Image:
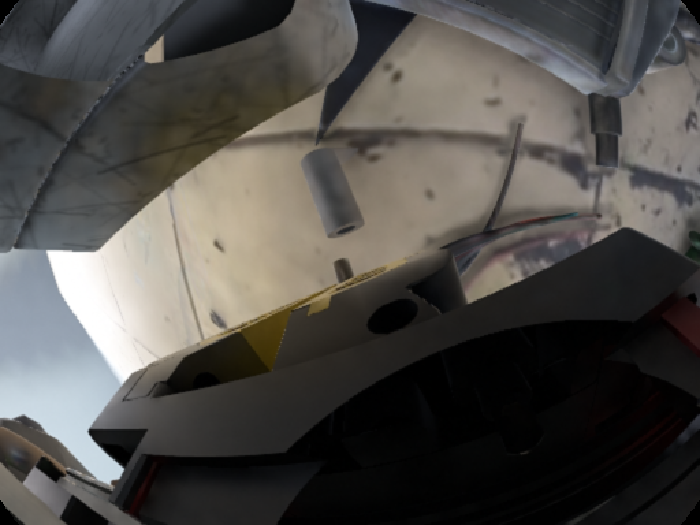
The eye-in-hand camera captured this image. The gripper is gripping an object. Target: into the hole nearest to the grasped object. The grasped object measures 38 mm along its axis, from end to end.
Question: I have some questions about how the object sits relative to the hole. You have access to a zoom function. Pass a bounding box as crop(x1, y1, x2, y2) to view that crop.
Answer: crop(280, 180, 420, 320)
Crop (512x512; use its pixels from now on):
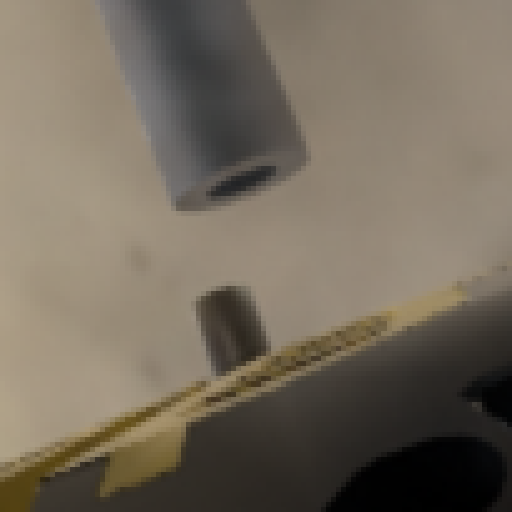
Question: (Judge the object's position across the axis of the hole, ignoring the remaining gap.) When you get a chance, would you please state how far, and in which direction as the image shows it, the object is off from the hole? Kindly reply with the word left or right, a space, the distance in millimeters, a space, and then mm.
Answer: left 6.5 mm
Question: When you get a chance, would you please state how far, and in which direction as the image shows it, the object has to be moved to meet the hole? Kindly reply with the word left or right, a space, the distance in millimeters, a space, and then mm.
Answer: right 6.5 mm
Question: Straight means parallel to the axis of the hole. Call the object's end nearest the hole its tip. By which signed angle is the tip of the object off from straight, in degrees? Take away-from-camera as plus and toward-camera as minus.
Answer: +9°
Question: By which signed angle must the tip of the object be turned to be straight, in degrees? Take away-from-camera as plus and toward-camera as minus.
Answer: -9°
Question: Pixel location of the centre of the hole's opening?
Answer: (242, 182)
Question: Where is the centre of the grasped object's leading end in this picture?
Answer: (221, 298)
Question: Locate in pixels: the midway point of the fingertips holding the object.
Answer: (265, 423)
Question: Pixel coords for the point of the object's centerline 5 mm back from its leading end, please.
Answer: (235, 343)
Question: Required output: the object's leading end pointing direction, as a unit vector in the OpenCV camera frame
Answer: [-0.31, -0.90, 0.30]
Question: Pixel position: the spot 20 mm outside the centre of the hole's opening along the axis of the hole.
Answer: (311, 358)
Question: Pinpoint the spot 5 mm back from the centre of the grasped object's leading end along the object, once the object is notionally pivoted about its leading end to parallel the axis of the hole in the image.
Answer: (238, 343)
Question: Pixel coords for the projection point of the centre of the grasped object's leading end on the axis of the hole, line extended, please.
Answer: (279, 276)
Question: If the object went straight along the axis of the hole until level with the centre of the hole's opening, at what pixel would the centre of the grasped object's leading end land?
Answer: (184, 204)
